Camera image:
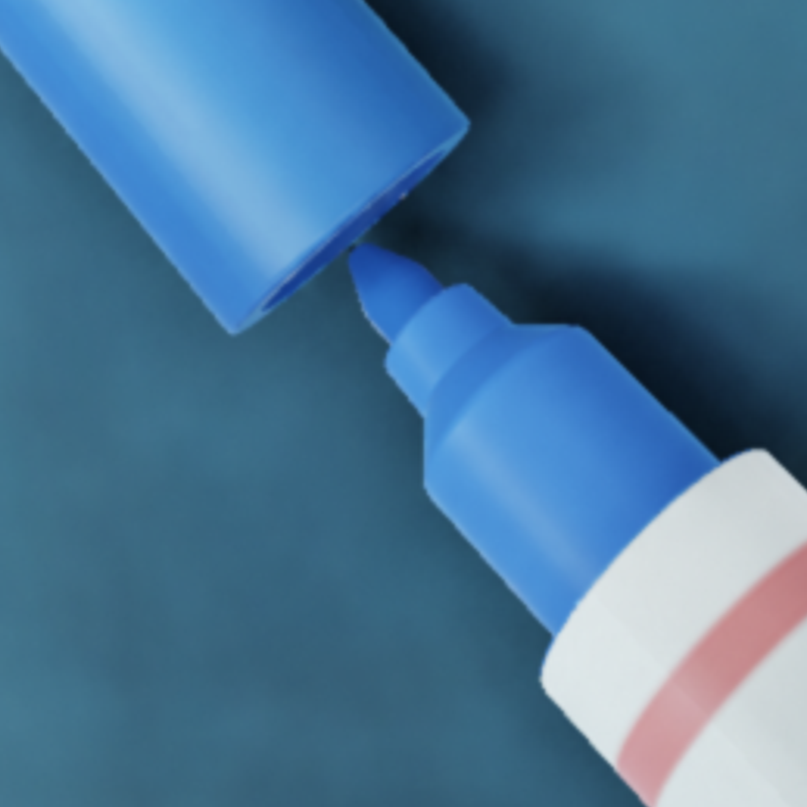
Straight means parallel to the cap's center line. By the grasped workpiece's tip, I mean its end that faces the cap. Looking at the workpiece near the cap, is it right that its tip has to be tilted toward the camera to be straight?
Yes

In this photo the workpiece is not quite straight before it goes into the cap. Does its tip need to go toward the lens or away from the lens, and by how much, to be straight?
Toward the lens, 18°

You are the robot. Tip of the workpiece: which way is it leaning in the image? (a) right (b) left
b

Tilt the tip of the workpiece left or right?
Right

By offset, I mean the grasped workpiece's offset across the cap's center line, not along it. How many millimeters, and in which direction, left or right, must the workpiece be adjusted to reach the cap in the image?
0.7 mm, right
